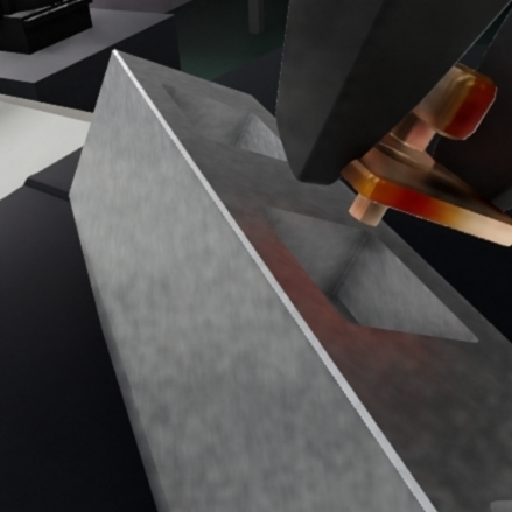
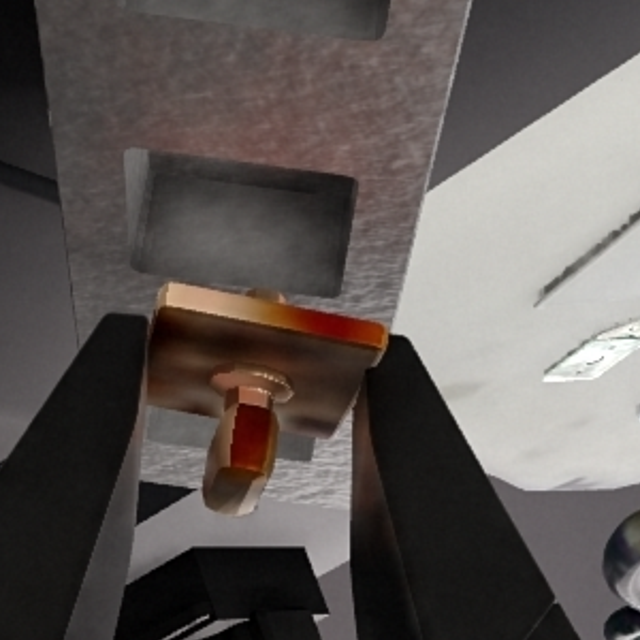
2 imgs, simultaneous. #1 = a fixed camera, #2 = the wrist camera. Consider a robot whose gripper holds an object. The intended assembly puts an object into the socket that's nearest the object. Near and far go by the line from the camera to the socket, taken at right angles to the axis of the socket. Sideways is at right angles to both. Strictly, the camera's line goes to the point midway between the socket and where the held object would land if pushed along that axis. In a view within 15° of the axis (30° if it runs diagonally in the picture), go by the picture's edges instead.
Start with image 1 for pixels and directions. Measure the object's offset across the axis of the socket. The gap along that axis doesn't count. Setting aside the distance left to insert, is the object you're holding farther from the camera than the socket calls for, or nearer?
Nearer
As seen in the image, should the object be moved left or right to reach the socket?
Right
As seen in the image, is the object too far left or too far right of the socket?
Too far left
